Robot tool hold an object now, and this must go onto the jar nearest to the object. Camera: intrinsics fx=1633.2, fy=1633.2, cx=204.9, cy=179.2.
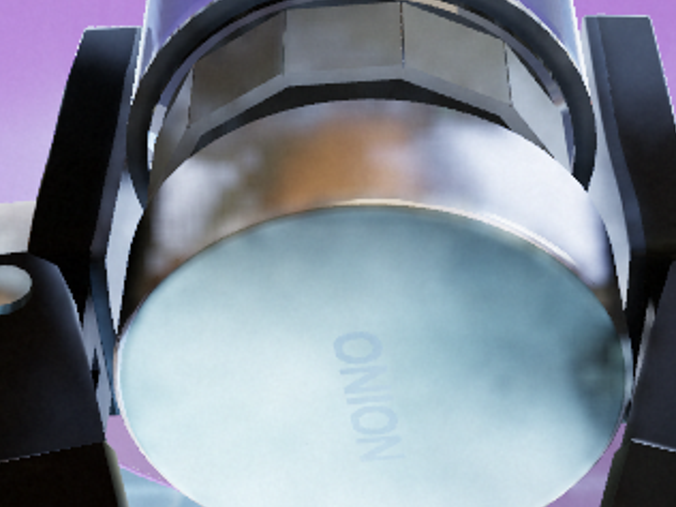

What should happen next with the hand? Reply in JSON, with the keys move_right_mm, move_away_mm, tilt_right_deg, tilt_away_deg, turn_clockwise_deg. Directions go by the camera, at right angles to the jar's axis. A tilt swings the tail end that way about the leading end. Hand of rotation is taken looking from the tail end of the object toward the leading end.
{"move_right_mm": -0.7, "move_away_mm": -6.1, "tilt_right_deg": 0, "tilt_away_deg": 1, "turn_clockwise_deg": 0}

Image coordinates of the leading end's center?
(367, 291)

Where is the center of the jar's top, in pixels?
(359, 233)

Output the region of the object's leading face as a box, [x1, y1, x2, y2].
[126, 98, 615, 450]

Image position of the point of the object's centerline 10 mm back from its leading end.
(369, 372)

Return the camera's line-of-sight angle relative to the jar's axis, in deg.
43

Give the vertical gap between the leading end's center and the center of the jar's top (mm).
1

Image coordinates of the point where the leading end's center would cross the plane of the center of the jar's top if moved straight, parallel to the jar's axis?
(367, 283)

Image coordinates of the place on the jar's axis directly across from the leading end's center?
(359, 241)
